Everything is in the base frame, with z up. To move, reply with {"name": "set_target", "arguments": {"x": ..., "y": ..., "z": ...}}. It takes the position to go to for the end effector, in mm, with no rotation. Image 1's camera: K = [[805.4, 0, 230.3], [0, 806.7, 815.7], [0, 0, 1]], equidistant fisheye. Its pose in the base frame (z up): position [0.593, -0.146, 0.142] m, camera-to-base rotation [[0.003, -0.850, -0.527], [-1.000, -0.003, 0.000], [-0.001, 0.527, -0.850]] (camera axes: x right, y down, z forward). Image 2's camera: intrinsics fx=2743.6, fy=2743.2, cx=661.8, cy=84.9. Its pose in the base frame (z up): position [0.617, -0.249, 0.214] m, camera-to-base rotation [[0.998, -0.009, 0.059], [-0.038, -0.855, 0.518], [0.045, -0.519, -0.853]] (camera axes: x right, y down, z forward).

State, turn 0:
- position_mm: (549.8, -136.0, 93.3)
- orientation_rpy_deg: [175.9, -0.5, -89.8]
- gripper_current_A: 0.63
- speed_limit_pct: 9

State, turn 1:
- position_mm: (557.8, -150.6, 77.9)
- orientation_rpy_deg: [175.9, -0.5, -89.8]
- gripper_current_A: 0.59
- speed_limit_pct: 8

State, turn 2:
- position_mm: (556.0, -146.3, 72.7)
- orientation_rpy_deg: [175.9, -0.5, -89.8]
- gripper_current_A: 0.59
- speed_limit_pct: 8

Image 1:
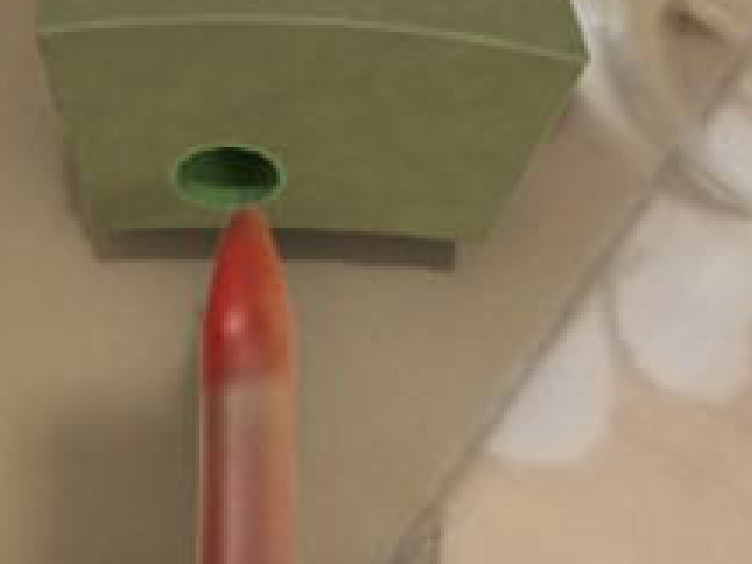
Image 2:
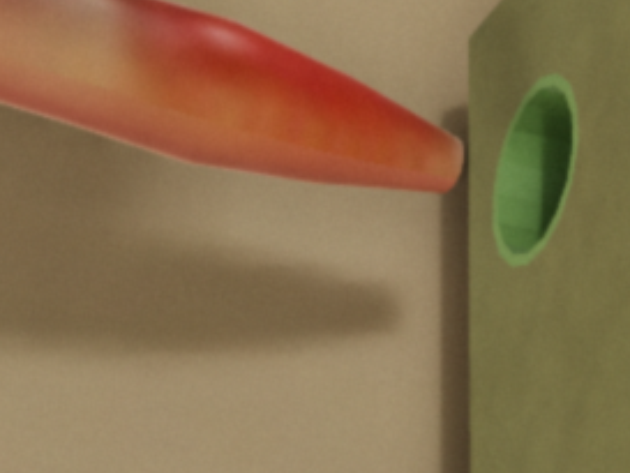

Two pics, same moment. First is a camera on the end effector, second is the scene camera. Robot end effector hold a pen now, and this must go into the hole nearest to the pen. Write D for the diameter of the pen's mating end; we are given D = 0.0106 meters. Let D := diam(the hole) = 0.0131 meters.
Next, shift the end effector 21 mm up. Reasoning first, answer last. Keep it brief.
Now at (556.0, -146.3, 72.7)
Move by (0.0, 0.0, 21.0)
x: 556.0 + 0.0 = 556.0
y: -146.3 + 0.0 = -146.3
z: 72.7 + 21.0 = 93.7
Answer: {"name": "set_target", "arguments": {"x": 556.0, "y": -146.3, "z": 93.7}}

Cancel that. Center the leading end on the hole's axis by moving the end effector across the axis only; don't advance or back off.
{"name": "set_target", "arguments": {"x": 555.2, "y": -143.9, "z": 71.1}}

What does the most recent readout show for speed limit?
8%
